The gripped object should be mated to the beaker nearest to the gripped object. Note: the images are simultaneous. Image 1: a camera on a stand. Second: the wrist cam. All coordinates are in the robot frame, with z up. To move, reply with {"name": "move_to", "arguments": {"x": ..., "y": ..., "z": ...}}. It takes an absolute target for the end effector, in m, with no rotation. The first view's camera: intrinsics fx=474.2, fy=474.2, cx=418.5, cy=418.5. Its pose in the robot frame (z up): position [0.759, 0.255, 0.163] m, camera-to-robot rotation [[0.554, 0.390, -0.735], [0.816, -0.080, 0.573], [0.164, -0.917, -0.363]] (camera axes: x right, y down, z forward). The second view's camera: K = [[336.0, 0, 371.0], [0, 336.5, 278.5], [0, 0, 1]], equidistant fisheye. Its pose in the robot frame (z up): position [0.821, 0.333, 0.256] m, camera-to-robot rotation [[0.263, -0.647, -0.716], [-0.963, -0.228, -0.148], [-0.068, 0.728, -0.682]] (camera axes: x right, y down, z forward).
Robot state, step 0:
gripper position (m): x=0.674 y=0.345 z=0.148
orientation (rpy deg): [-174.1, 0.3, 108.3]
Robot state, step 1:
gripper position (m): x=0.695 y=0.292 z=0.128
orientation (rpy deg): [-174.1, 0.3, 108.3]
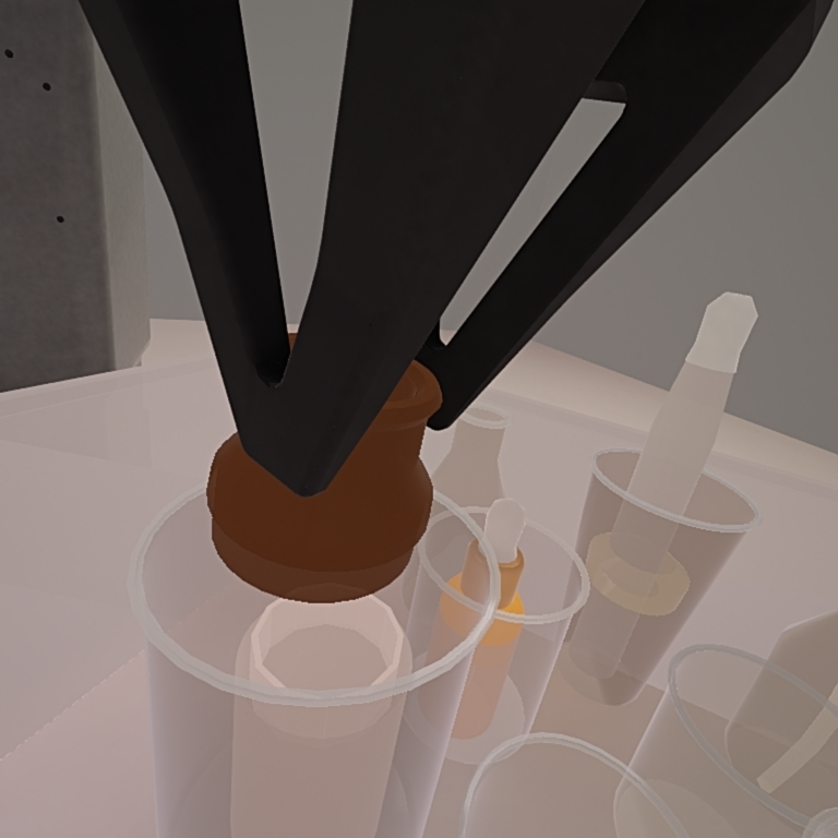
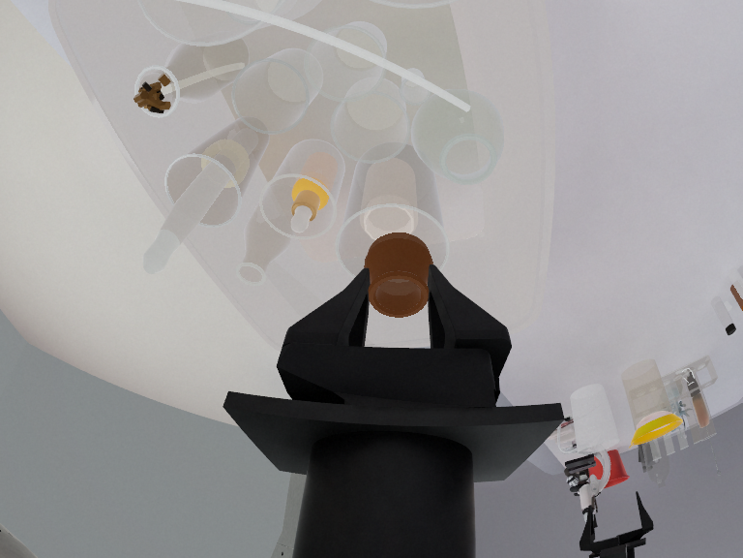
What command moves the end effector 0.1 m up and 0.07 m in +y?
{"name": "move_to", "arguments": {"x": 0.695, "y": 0.362, "z": 0.228}}
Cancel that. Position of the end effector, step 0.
x=0.674 y=0.345 z=0.148
